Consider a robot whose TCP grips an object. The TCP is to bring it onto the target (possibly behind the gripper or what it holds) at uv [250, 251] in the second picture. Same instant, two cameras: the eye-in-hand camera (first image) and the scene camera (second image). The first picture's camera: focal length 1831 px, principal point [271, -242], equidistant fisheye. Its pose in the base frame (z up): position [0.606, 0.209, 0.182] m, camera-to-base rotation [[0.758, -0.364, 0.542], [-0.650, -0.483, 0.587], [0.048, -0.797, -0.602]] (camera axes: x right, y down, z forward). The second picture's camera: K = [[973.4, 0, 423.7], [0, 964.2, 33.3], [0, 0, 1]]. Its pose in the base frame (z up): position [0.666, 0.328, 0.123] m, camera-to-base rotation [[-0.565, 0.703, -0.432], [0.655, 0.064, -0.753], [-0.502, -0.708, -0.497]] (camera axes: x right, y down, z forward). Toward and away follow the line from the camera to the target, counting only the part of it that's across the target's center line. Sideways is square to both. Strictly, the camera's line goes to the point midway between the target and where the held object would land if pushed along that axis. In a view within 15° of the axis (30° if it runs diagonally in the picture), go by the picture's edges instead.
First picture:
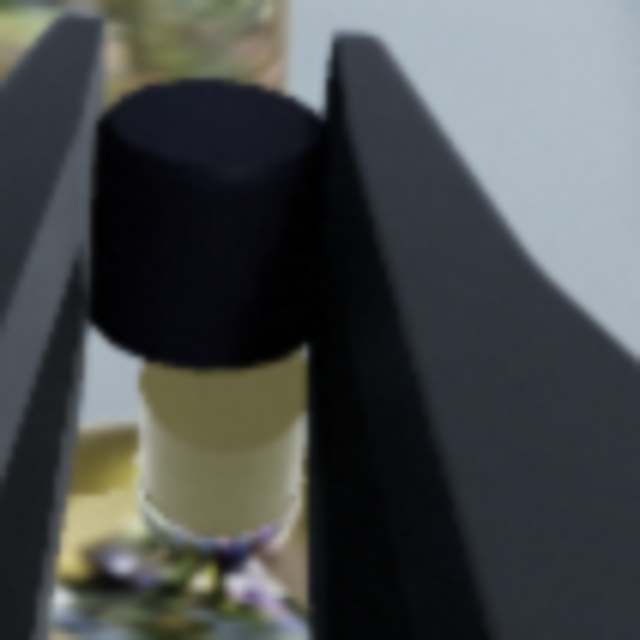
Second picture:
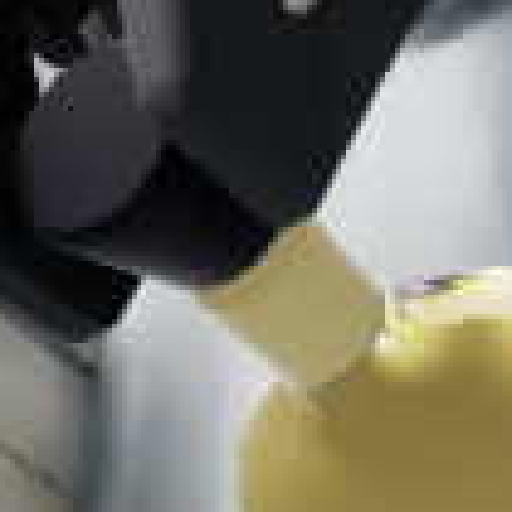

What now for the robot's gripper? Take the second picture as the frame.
Swing the object's tail end 12.9° to the right and 20.8° away from the viewer, pivoting on its leading end. Shift the object 1.2 mm to the left and 1.2 mm away from the viewer. Then guide it straight on.

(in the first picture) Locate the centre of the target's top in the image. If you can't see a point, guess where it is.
[225, 380]

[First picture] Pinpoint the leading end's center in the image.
[202, 316]

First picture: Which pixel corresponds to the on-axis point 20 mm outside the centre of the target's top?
[235, 193]

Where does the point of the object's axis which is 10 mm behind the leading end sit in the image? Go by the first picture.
[212, 178]

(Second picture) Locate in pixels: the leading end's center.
[217, 194]

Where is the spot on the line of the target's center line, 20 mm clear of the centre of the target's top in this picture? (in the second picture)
[85, 85]

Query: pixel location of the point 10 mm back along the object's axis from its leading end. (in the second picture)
[131, 153]

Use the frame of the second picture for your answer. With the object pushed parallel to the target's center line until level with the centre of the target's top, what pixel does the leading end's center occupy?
[267, 246]

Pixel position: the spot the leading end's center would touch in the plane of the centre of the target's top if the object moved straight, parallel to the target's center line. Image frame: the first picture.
[200, 373]
